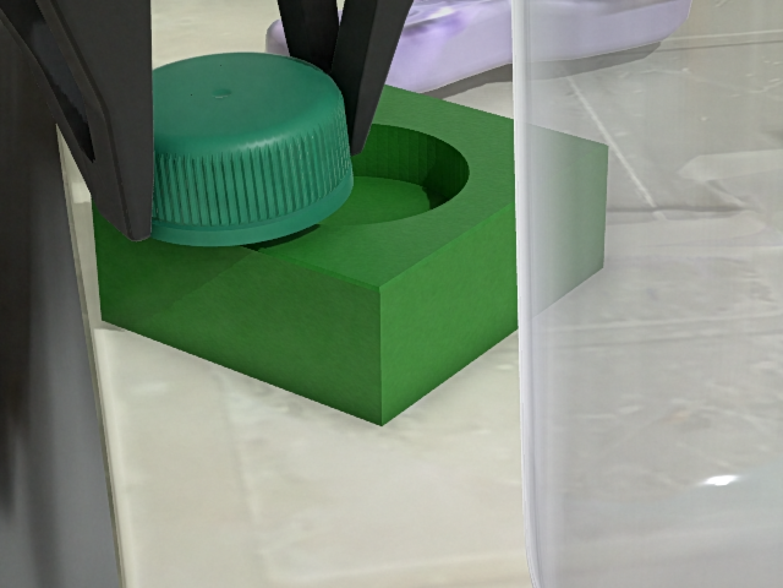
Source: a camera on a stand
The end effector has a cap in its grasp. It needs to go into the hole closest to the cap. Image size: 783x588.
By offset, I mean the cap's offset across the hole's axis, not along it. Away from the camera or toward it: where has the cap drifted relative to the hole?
Toward it
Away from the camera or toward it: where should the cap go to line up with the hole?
Away from it
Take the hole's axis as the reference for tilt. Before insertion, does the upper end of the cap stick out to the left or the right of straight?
left
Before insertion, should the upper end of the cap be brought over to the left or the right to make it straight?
right
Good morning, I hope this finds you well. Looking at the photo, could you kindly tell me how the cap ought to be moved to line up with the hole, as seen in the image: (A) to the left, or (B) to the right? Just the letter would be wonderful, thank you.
B
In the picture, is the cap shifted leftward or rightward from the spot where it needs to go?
It's shifted leftward.
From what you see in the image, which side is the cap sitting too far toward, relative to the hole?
The left
